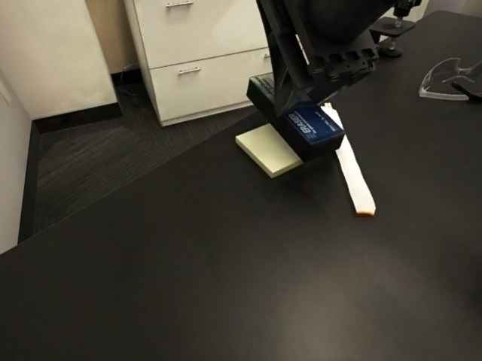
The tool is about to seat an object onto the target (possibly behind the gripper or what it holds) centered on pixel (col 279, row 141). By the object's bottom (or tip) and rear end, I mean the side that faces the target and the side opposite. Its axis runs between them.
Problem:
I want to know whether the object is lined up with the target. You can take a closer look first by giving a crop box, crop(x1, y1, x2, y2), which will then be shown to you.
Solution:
crop(210, 20, 400, 210)
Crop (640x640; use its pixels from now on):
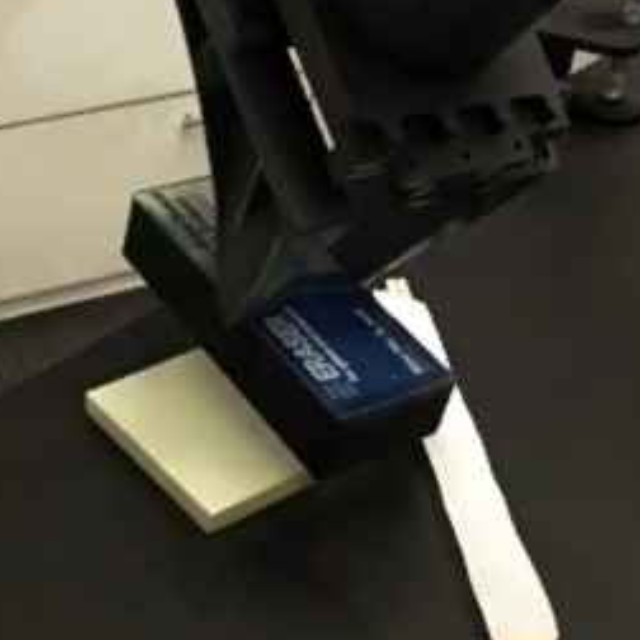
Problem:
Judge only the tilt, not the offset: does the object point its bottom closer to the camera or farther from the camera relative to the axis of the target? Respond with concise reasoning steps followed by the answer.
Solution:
If it were straight, the object would be seen about 56° from end-on
It's seen about 51° from end-on
Its rear end leans 56 - 51 = 5° closer to the camera, so its bottom points farther from the camera
So: farther
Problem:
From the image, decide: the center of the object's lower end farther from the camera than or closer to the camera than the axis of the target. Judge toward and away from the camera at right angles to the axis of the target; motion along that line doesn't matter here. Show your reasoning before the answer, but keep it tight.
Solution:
Bottom at (270, 340), target at (234, 410)
Gap along the axis ≈ 13.8 mm
Pushed straight on, it lands at (268, 370)
Its miss has a component of 41.6 px farther from the camera
Scale that way ≈ 1.66 px/mm
Offset = 41.6 / 1.66 = 25.1 mm
So: farther
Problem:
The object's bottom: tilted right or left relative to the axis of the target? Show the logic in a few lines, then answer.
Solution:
Bottom at (270, 340)
20 mm back along its center line: (284, 296)
If it were straight, that would be at (275, 292)
The difference has a component of 9.6 px right
At about 2.88 px/mm, that's 9.6 / 2.88 = 3.3 mm
Its rear end leans asin(3.3 / 20) = 9° that way, so its bottom points left
So: left
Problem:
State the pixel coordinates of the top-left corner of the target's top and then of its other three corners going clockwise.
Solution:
(84, 392), (253, 324), (393, 429), (210, 516)
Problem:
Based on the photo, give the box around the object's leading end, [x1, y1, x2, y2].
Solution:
[120, 225, 438, 483]
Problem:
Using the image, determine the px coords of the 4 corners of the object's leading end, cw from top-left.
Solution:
(120, 254), (234, 225), (438, 435), (316, 483)
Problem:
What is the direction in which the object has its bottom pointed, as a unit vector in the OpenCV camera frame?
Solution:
[-0.11, 0.61, 0.78]
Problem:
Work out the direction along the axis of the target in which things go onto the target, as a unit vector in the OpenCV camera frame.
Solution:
[0.04, 0.70, 0.71]
